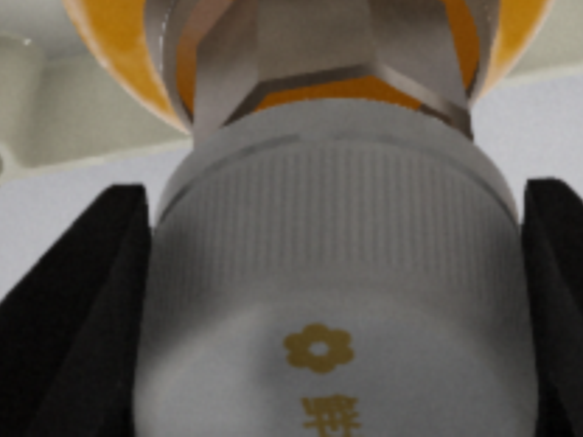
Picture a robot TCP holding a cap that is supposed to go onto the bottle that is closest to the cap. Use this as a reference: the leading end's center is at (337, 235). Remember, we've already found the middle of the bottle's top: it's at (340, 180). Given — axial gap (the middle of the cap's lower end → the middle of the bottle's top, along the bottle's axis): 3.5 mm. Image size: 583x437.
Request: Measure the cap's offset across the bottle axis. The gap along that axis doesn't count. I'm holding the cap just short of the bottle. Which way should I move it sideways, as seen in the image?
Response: Right.
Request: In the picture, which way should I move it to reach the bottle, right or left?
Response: right
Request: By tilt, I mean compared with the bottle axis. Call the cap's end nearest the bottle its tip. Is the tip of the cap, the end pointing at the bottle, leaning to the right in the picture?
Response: Yes
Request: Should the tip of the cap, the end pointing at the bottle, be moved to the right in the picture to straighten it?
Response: No
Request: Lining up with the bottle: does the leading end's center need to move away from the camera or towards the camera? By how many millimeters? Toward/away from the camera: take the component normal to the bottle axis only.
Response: towards, 2.8 mm
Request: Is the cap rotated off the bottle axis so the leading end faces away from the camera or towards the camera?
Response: towards
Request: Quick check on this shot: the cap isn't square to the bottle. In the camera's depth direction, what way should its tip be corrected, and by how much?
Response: Away from the camera, 2.1°
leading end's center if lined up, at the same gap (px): (343, 209)
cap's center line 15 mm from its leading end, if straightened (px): (350, 382)
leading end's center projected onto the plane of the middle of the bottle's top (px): (334, 206)
